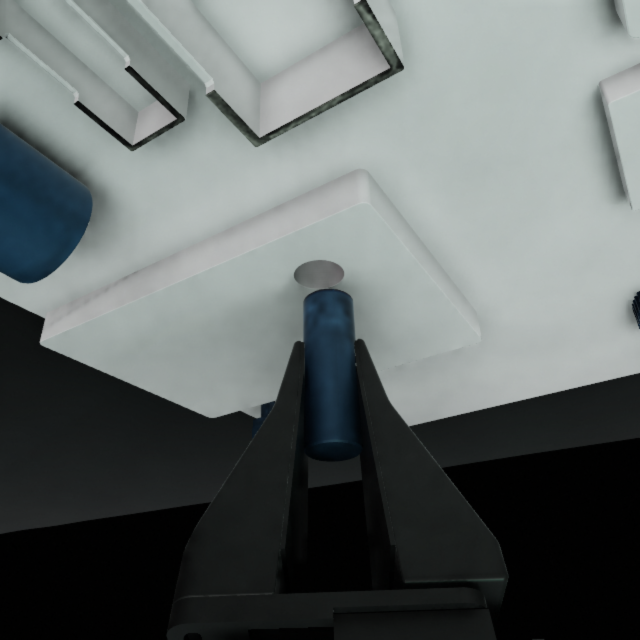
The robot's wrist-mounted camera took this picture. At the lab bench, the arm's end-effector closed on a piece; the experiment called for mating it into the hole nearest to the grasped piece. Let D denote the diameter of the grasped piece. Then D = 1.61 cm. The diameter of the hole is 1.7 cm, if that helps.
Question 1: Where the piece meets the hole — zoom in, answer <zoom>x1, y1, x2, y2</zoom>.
<zoom>130, 110, 520, 500</zoom>
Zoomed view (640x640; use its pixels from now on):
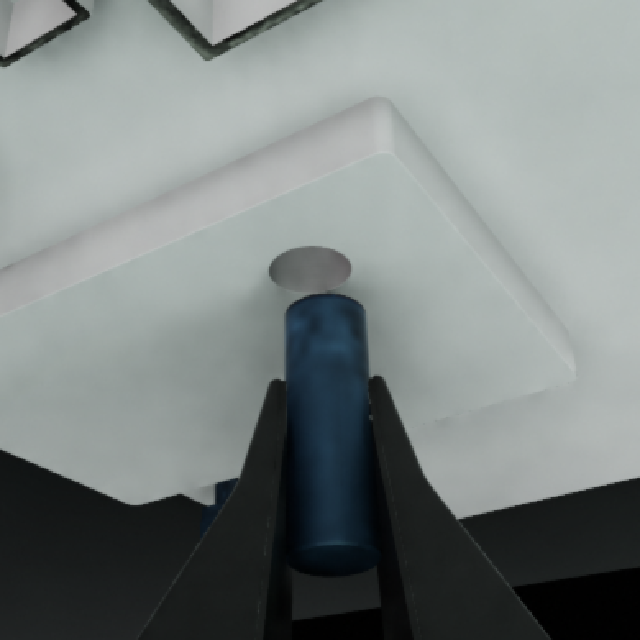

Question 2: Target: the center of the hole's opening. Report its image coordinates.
(310, 271)

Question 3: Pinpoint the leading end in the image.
(325, 315)

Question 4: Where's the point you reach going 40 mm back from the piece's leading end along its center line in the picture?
(331, 507)

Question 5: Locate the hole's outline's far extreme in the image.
(311, 293)

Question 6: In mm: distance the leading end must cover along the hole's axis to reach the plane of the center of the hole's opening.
15.6 mm

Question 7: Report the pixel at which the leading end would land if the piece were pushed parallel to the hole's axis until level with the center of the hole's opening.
(322, 250)

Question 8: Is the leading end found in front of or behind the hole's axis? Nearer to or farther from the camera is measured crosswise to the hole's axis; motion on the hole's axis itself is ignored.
In front

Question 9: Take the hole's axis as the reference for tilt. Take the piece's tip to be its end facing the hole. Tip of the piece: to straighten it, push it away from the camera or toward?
Toward

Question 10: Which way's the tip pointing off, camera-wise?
Away from the camera.

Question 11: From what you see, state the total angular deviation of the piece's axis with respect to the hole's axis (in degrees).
3°
